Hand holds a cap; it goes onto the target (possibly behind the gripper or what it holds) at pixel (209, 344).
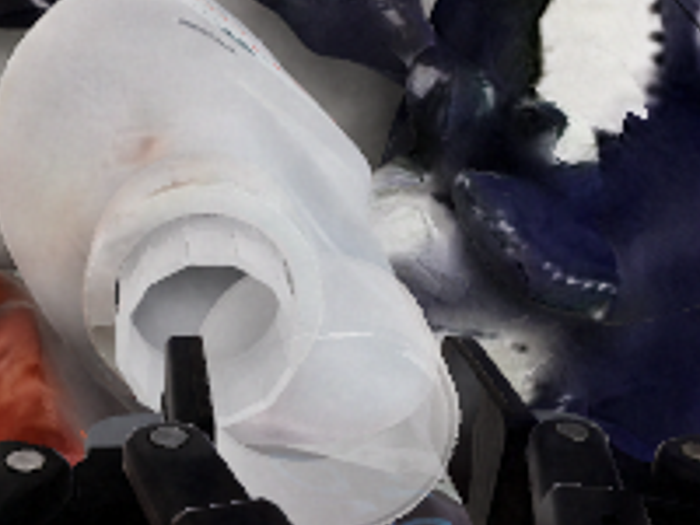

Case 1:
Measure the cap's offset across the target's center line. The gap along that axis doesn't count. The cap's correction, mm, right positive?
-19.3 mm
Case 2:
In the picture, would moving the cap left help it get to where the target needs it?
Yes
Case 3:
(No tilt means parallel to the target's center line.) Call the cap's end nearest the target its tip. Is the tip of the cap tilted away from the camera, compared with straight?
No
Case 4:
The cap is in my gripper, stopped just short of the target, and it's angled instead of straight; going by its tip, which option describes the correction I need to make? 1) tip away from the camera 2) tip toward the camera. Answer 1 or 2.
1
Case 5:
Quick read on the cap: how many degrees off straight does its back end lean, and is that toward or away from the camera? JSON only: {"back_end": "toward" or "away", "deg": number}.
{"back_end": "away", "deg": 6}
